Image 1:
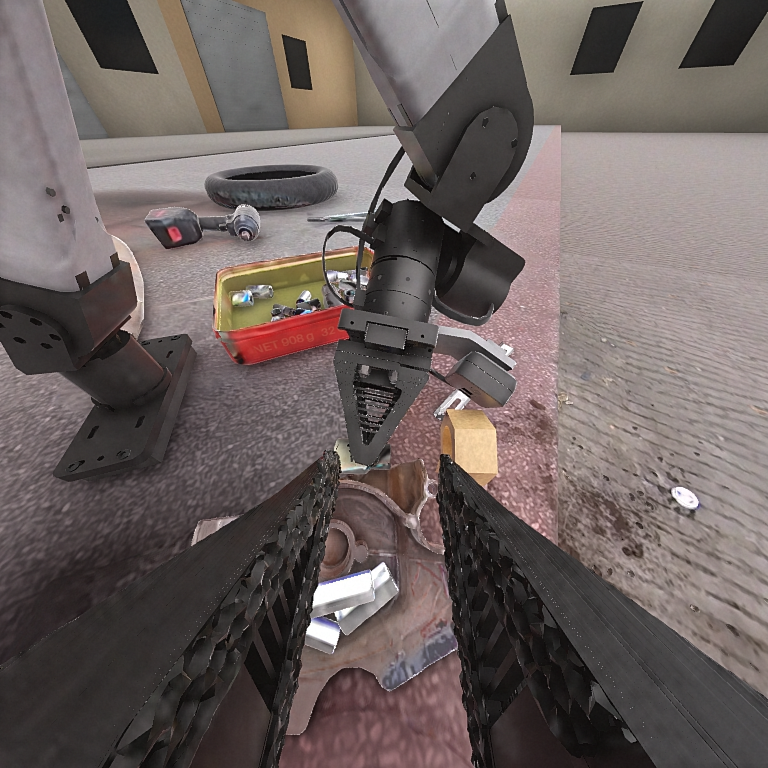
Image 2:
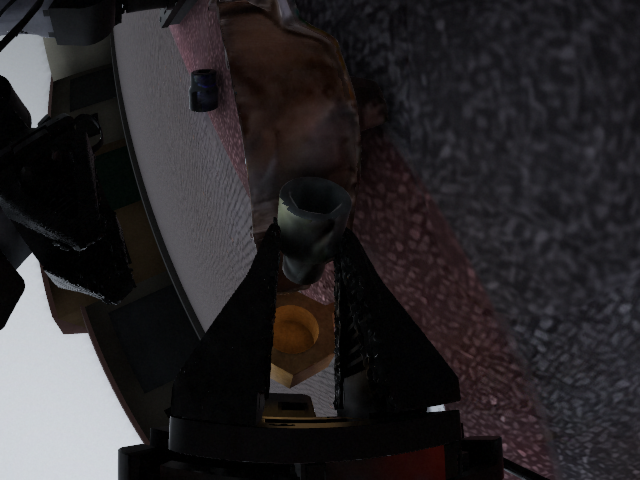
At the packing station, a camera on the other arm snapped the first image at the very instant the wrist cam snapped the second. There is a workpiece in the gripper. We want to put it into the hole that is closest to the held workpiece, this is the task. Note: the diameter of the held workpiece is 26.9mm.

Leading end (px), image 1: (390, 456)
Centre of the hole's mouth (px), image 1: (446, 446)
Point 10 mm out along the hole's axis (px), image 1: (434, 445)
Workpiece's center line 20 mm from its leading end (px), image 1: (365, 456)
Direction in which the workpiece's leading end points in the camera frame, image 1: [1.00, 0.01, -0.03]
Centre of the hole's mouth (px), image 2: (291, 328)
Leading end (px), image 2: (303, 269)
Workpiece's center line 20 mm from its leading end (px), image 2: (308, 239)
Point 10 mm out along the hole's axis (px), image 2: (292, 320)
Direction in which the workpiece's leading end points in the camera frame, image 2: [-0.15, 0.70, 0.70]
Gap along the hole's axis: 43.5 mm
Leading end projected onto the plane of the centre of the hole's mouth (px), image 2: (295, 314)
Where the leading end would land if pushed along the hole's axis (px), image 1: (446, 458)

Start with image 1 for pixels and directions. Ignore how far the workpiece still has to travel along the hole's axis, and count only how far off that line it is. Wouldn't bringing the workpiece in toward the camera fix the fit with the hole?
Yes

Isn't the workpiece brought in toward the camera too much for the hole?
No

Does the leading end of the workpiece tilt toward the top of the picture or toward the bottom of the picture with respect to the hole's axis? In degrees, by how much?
1 degree up
